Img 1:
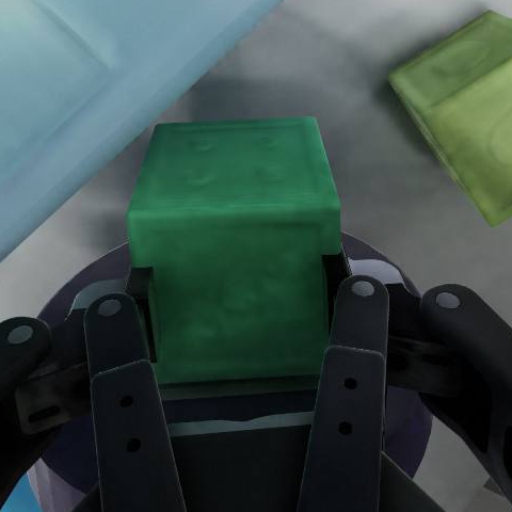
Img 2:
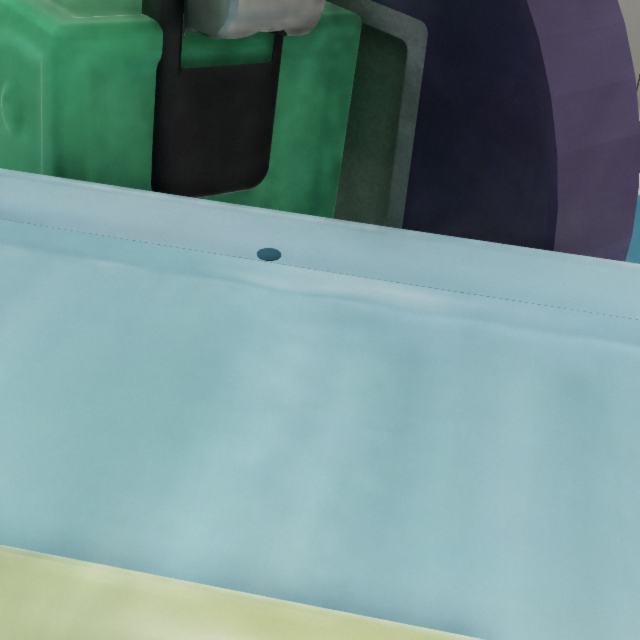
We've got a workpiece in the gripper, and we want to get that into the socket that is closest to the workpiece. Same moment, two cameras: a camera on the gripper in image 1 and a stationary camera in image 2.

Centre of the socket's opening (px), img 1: (228, 315)
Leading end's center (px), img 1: (244, 310)
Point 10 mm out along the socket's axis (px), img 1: (226, 288)
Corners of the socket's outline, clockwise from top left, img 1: (154, 269), (305, 259), (325, 376), (123, 391)
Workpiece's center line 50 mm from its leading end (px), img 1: (238, 169)
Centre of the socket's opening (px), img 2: (294, 143)
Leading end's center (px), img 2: (259, 119)
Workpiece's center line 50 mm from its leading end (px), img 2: (9, 147)
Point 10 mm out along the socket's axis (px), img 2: (251, 153)
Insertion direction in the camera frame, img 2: [0.79, -0.27, 0.55]
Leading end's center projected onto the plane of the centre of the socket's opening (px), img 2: (278, 115)
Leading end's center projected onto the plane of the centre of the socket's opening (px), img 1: (245, 322)
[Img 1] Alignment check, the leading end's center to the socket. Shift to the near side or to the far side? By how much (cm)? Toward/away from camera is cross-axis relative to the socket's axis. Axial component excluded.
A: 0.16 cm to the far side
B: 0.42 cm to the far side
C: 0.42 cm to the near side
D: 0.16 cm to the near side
B
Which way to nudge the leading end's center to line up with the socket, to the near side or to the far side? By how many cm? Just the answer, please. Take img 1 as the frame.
Far side, 0.42 cm
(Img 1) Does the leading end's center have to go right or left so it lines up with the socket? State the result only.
Left
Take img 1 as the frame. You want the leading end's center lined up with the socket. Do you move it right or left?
Left
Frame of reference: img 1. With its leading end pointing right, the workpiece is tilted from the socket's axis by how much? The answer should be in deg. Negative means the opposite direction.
-1
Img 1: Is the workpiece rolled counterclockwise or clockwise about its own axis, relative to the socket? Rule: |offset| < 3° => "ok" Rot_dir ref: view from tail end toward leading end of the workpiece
ok
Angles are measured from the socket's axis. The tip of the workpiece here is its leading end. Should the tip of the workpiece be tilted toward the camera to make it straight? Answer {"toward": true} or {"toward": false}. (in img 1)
{"toward": true}
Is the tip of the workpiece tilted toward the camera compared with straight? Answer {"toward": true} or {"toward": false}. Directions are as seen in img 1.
{"toward": false}
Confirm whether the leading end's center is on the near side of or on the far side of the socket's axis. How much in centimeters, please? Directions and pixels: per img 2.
Far side, 0.33 cm
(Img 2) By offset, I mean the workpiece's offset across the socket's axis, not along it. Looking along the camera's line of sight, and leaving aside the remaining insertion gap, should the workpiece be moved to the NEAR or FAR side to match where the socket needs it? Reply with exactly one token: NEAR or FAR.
NEAR
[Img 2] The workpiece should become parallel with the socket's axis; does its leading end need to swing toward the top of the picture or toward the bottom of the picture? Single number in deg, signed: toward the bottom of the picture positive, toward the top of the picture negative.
-4
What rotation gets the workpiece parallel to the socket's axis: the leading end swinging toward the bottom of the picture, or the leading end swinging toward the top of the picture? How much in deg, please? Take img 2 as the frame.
Up, 4°
